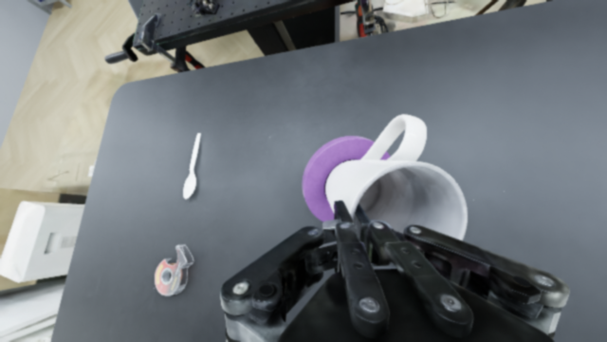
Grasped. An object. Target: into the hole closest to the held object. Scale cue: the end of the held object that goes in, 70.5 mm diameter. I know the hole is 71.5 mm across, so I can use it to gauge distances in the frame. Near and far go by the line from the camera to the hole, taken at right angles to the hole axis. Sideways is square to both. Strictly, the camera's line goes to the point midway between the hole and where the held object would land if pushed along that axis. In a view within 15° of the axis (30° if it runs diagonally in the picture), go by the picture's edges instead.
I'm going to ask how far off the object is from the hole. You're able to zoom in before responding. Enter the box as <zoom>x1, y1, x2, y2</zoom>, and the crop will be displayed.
<zoom>230, 70, 450, 290</zoom>
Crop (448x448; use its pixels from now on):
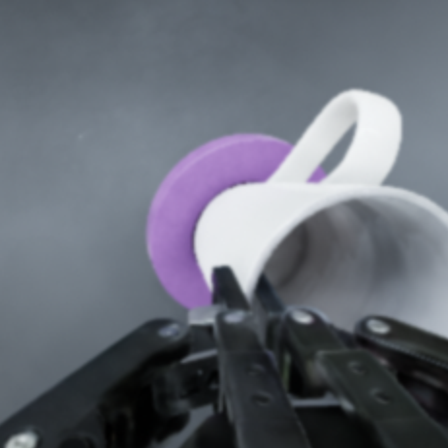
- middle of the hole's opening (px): (246, 235)
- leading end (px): (250, 240)
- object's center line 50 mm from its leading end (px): (280, 259)
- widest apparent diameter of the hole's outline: 114 px
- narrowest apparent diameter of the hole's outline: 96 px
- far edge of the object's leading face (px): (288, 278)
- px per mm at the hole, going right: 1.6
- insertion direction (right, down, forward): [-0.18, -0.34, 0.92]
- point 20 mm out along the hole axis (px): (259, 248)
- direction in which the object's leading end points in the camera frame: [-0.08, -0.12, 0.99]
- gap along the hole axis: 12 mm
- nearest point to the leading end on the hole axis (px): (254, 243)
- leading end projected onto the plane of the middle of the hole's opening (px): (243, 232)
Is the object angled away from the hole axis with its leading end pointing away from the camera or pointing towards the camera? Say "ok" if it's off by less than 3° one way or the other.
away
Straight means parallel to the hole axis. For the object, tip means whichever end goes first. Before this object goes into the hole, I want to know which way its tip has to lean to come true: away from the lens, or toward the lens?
Toward the lens
